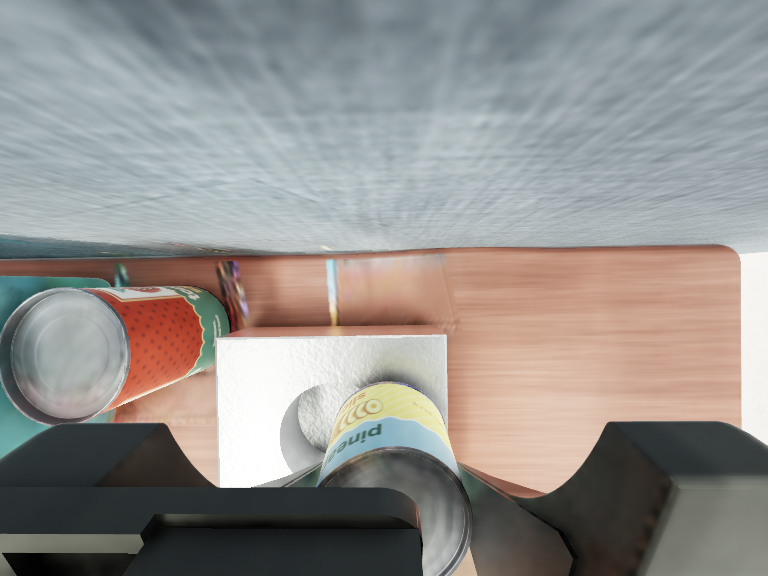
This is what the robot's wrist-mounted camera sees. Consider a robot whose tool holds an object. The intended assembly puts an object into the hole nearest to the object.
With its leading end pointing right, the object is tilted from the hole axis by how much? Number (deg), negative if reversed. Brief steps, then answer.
Leading end at x=389, y=434
30 mm back along its center line: x=389, y=475
If it were straight, that would be at x=388, y=468
The difference has a component of 2.0 px right
At about 2.14 px/mm, that's 2.0 / 2.14 = 0.9 mm
Its tail end leans asin(0.9 / 30) = 2° that way, so its leading end points left
So: -2
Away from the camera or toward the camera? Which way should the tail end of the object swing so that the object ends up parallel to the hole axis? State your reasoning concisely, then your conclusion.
If it were straight, the object would be seen about 28° from end-on
It's seen about 35° from end-on
Its tail end leans 35 - 28 = 7° away from the camera, so its leading end points toward the camera
So: toward
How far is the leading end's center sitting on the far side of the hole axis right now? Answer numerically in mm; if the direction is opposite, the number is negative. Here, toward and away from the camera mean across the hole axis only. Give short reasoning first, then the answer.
Leading end at x=389, y=434, hole at x=333, y=437
Gap along the axis ≈ 5.1 mm
Pushed straight in, it lands at x=389, y=429
Its miss has a component of 19.3 px toward the camera
Scale that way ≈ 1.67 px/mm
Offset = 19.3 / 1.67 = 11.6 mm
So: -11.6
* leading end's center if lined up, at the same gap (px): x=331, y=442
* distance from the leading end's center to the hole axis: 33.5 mm
